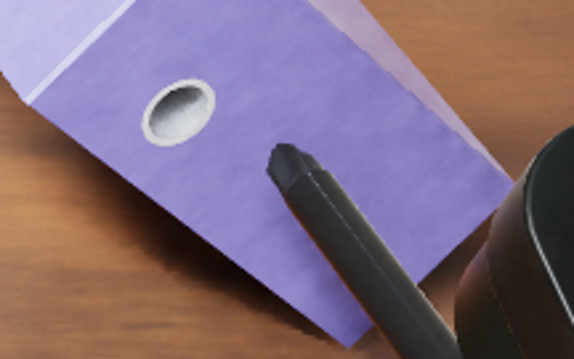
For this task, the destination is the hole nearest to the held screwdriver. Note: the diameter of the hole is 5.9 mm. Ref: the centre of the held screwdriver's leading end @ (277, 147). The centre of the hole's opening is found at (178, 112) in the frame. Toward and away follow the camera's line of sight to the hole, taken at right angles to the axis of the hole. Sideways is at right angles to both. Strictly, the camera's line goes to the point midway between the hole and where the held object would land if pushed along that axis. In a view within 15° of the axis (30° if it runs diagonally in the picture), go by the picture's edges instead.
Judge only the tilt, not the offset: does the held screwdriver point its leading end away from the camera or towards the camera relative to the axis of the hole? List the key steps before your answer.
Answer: Leading end at (277, 147)
20 mm back along its center line: (387, 294)
If it were straight, that would be at (389, 287)
The difference has a component of 4.1 px away from the camera
At about 7.27 px/mm, that's 4.1 / 7.27 = 0.6 mm
Its tail end leans asin(0.6 / 20) = 2° that way, so its leading end points towards the camera
=> towards

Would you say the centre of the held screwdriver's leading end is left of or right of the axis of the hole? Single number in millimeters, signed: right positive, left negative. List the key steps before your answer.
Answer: Leading end at (277, 147), hole at (178, 112)
Gap along the axis ≈ 8.7 mm
Pushed straight in, it lands at (231, 89)
Its miss has a component of 55.7 px right
Scale that way ≈ 11.23 px/mm
Offset = 55.7 / 11.23 = 5.0 mm
=> +5.0

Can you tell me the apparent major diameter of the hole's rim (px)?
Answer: 66 px

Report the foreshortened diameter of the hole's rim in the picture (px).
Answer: 44 px

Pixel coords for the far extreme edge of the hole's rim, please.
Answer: (192, 129)

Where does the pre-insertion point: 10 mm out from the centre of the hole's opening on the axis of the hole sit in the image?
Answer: (231, 180)

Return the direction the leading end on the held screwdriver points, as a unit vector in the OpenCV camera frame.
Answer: [-0.46, -0.65, 0.61]

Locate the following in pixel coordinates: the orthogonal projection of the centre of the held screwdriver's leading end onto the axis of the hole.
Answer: (224, 171)
